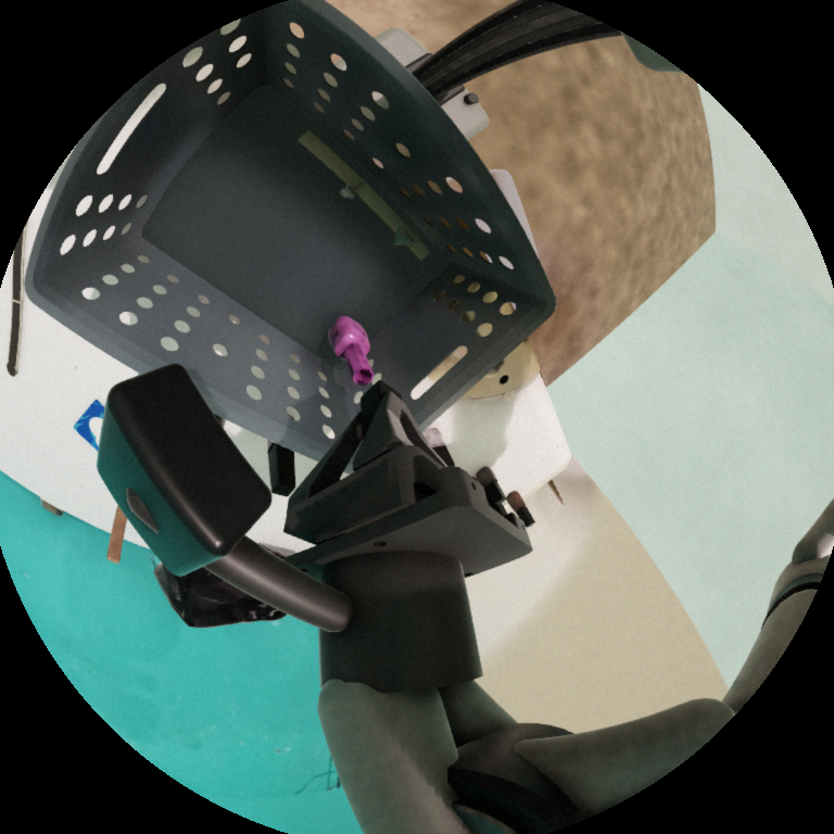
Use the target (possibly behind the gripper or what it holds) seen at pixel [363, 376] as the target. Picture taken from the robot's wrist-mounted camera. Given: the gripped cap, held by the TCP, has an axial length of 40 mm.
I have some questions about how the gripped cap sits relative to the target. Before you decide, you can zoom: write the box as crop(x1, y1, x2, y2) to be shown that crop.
crop(320, 320, 430, 430)
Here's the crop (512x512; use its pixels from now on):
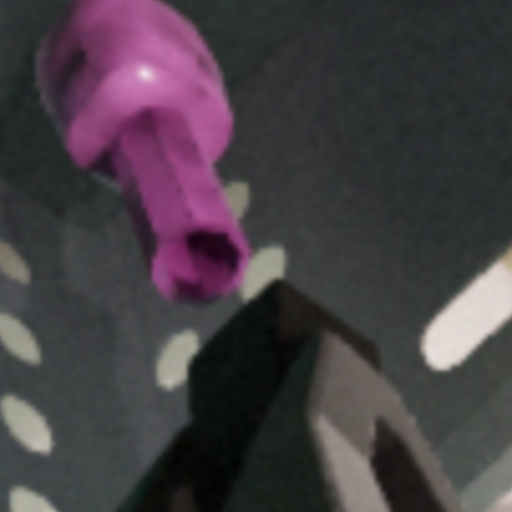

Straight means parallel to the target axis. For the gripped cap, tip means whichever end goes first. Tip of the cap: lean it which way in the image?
Left

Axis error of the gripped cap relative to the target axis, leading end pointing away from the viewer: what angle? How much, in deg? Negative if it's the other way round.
4

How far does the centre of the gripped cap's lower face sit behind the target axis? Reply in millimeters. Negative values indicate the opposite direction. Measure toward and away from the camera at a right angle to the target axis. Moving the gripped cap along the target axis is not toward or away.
5.7

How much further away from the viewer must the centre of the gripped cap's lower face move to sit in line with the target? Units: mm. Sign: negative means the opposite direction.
-5.7

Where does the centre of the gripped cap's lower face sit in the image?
(283, 358)

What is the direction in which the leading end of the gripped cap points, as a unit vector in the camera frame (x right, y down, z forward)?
[-0.11, -0.66, 0.75]

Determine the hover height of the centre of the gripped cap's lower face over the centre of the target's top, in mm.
20.2

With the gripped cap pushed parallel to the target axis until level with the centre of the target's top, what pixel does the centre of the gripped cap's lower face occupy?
(248, 278)

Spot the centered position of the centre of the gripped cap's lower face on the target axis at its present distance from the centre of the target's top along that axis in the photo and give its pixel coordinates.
(233, 344)
